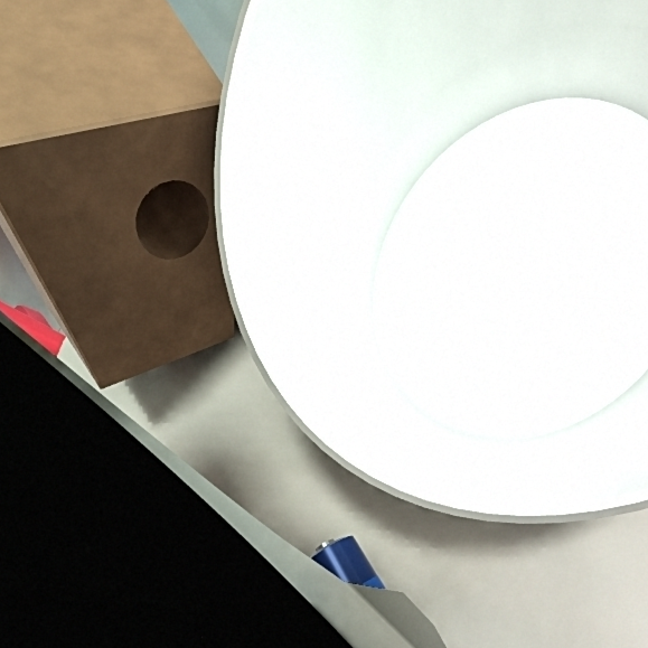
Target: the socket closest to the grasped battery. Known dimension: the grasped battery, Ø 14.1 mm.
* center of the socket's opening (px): (173, 222)
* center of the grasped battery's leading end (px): (324, 544)
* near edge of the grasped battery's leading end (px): (320, 541)
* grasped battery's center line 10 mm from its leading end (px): (345, 579)
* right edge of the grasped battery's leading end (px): (345, 531)
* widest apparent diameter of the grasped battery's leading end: 49 px
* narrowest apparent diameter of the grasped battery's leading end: 8 px
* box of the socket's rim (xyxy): [135, 180, 209, 259]
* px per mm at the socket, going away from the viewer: 4.0
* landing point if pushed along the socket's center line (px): (145, 268)
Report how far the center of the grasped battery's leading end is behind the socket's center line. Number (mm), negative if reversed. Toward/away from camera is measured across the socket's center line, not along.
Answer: 5.5
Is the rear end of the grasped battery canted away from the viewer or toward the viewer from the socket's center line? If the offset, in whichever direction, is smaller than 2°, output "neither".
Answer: toward
